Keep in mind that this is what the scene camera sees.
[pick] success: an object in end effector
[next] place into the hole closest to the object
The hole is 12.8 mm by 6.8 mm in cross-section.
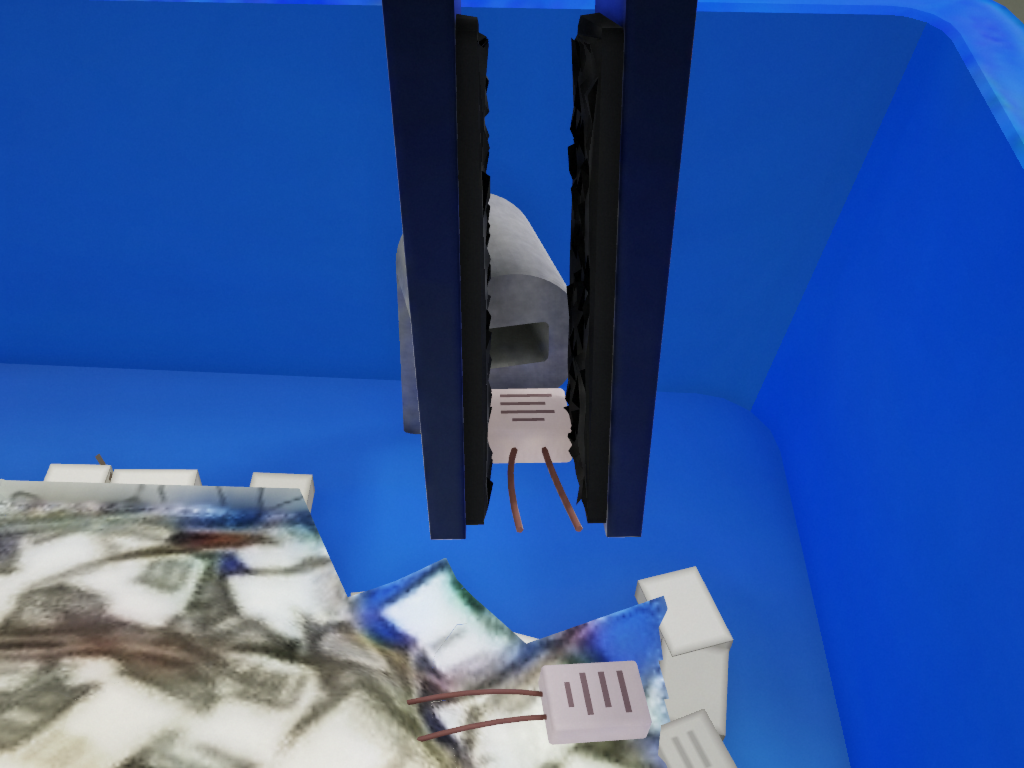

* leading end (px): (525, 402)
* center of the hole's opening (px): (505, 346)
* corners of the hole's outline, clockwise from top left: (461, 332), (549, 320), (548, 361), (463, 372)
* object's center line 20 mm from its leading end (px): (531, 466)
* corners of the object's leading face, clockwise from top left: (485, 387), (564, 386), (563, 418), (486, 419)
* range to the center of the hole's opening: 14.3 cm
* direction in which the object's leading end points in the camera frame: [-0.02, -0.35, 0.93]

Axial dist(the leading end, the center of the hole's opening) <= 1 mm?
no
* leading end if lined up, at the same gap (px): (525, 392)
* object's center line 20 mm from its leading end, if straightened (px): (565, 497)
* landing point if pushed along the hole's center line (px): (505, 356)

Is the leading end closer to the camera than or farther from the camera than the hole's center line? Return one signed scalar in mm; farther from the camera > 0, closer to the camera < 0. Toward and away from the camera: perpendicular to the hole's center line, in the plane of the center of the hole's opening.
2

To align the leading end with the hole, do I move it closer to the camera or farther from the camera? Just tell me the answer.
closer

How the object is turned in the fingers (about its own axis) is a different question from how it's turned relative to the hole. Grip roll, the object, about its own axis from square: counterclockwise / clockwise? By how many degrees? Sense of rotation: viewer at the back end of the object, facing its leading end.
0 degrees

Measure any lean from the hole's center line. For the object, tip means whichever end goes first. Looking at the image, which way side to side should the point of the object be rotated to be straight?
Left

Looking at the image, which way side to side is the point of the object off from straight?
Right

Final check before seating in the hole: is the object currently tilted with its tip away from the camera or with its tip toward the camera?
It is tilted with its tip 17° away from the camera.

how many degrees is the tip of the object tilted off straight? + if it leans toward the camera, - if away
-17°

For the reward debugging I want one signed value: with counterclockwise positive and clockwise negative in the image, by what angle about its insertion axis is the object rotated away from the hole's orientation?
-2°
